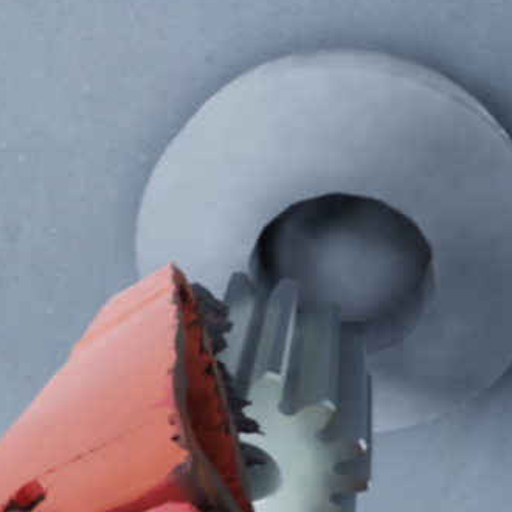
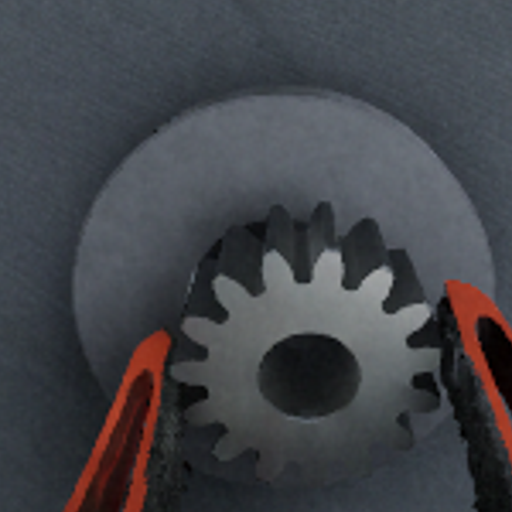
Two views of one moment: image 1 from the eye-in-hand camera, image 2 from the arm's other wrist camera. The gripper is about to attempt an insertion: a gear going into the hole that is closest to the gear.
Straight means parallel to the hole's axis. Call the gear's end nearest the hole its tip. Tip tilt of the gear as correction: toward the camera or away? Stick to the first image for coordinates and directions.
As correction, the tip should be tilted 1.5° toward the camera.

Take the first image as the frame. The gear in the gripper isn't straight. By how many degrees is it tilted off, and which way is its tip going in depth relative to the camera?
1.5°, tip away from the camera

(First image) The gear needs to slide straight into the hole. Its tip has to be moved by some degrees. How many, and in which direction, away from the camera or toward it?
1.5 degrees, toward the camera.

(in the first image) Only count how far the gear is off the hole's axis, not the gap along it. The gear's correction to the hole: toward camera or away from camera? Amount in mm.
Toward camera, 1.2 mm.

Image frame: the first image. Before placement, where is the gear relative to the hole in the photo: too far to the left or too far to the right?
It's too far to the left.

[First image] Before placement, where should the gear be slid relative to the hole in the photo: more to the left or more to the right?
It should be slid more to the right.

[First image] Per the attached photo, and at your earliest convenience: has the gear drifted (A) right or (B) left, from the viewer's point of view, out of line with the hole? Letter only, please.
B
